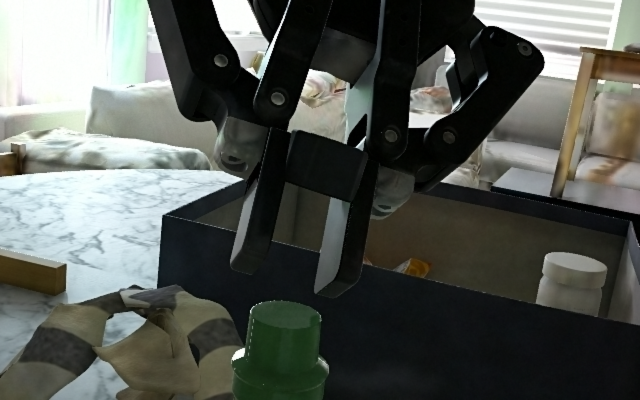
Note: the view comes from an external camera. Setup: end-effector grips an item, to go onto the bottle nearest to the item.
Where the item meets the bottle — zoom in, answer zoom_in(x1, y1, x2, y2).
zoom_in(140, 70, 450, 380)
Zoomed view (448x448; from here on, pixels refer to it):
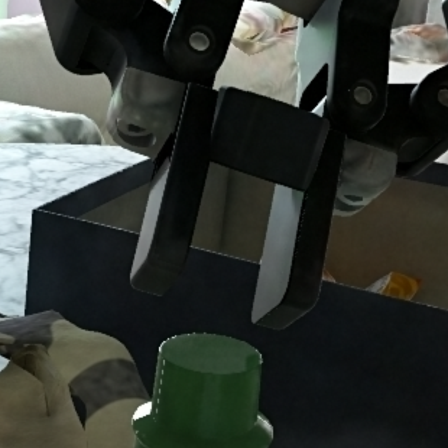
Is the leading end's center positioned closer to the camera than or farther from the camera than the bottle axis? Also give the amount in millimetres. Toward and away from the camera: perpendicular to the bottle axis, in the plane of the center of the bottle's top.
farther, 10.0 mm
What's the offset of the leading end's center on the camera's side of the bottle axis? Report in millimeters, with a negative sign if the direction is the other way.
-10.0
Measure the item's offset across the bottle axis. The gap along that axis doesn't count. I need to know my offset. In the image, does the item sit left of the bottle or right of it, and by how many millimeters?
Right of it, 4.1 mm
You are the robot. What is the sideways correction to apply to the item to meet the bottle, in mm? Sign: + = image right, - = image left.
-4.1 mm
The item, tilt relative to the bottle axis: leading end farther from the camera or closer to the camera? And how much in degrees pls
closer, 12 deg
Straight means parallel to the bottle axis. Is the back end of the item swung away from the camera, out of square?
Yes
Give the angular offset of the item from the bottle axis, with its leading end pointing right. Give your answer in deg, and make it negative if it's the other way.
-12
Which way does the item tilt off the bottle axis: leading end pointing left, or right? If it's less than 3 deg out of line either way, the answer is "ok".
left
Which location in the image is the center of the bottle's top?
(210, 352)
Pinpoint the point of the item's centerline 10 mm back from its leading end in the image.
(268, 126)
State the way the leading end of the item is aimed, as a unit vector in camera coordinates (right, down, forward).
[-0.32, 0.95, 0.02]
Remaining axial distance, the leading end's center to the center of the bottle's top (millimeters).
33.8 mm
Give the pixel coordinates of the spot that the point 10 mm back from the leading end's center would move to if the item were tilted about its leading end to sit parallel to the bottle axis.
(258, 125)
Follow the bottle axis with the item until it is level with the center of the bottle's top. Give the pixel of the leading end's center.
(233, 336)
